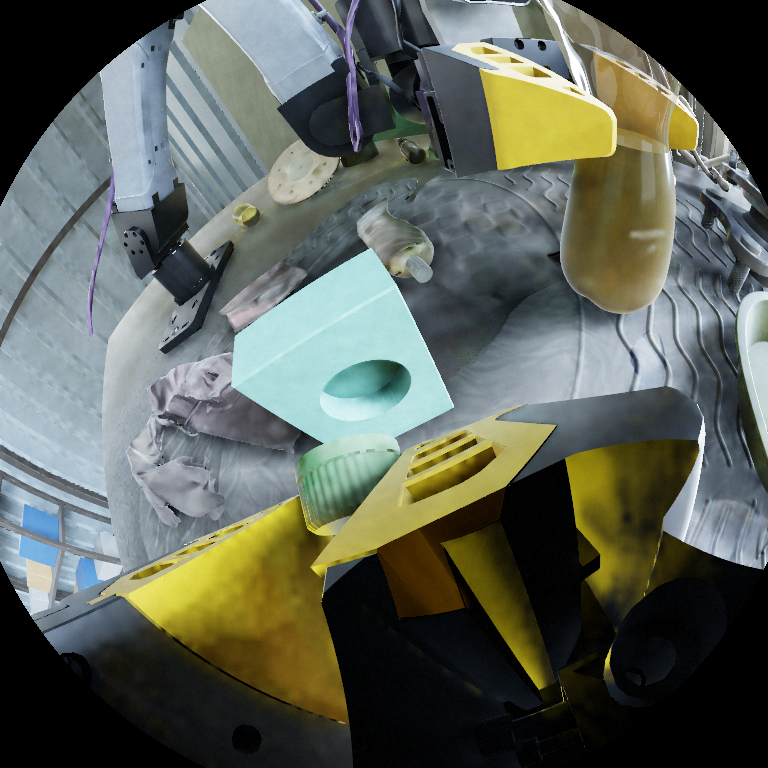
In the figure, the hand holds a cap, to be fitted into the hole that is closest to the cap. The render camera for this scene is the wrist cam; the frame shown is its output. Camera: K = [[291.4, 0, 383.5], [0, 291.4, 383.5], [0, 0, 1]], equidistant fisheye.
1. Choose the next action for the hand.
Swing the cap's rear end 2 deg to the near side, pivoting on its leading end. Move the cap 11 mm right and 4 mm to the far side. Then guide it straight in.

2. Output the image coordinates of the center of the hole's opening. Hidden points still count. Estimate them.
x=366, y=393

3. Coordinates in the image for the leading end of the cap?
x=346, y=460

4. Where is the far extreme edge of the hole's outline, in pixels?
x=371, y=417

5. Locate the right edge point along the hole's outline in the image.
x=411, y=380

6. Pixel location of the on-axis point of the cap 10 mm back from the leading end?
x=357, y=495

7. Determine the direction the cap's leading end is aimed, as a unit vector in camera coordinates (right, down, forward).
[-0.32, -0.77, 0.55]

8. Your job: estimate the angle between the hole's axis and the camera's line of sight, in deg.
54

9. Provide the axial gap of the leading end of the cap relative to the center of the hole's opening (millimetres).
22

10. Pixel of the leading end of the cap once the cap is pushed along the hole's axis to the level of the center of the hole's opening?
x=330, y=397

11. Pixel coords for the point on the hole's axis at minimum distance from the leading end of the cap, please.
x=388, y=453

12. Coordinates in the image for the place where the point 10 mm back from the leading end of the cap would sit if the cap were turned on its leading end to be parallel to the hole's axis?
x=356, y=495
